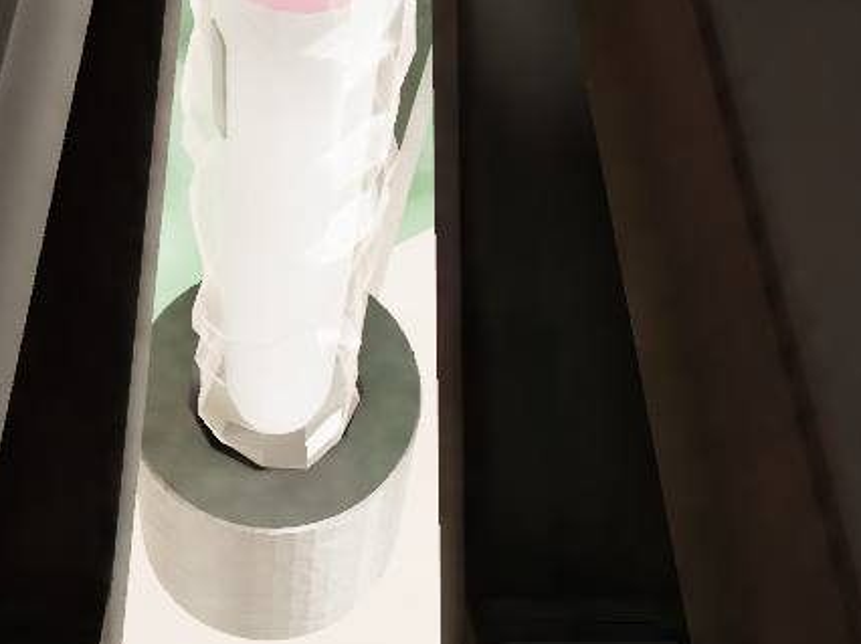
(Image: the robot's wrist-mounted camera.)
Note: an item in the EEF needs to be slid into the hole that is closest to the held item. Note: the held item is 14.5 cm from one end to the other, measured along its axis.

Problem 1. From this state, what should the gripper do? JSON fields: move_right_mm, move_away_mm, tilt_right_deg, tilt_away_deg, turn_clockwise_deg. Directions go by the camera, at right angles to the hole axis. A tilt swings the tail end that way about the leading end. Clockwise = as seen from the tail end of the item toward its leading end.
{"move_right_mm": -0.3, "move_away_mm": 2.8, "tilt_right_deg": 0, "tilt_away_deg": 5, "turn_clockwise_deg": 0}
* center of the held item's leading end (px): (278, 395)
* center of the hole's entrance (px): (275, 387)
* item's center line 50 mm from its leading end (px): (291, 160)
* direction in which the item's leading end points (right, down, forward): [-0.07, 0.59, 0.80]
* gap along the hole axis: 4 mm
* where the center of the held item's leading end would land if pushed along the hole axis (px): (277, 411)
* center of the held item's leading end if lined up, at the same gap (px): (276, 371)
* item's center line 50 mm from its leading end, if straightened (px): (290, 110)
